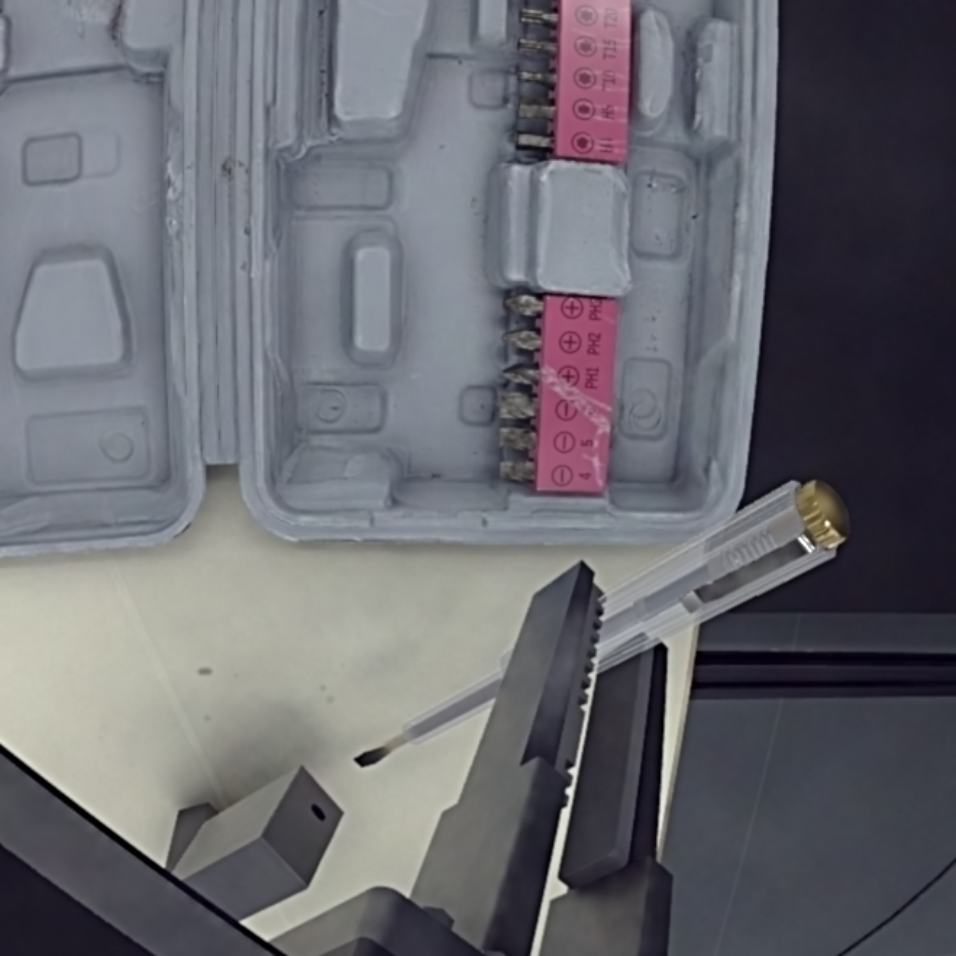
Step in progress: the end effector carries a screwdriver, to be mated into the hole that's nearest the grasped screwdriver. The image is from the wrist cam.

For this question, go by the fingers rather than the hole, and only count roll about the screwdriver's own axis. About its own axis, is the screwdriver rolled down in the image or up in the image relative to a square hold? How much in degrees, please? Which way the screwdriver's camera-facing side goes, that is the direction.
Unclear from this view: probably between 23 degrees up and 11 degrees down. I'd look again from closer, or from another side.
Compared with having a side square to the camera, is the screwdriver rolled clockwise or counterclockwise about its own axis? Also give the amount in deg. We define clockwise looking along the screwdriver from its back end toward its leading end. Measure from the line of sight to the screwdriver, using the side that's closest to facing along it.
Can't tell exactly from this view: somewhere between 7 degrees clockwise and 28 degrees counterclockwise. I'd look again from closer, or from another side.
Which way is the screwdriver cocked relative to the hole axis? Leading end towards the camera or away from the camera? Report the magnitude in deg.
19 degrees away
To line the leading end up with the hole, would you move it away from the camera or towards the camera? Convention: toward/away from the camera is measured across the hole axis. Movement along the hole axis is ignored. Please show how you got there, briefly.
Leading end at (357, 763), hole at (318, 812)
Gap along the axis ≈ 15.8 mm
Pushed straight in, it lands at (312, 788)
Its miss has a component of 6.2 px away from the camera
Scale that way ≈ 2.34 px/mm
Offset = 6.2 / 2.34 = 2.6 mm
So: towards
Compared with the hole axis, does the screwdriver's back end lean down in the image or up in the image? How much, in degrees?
1 degree down
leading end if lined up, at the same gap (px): (364, 787)
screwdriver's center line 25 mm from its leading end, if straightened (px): (436, 718)
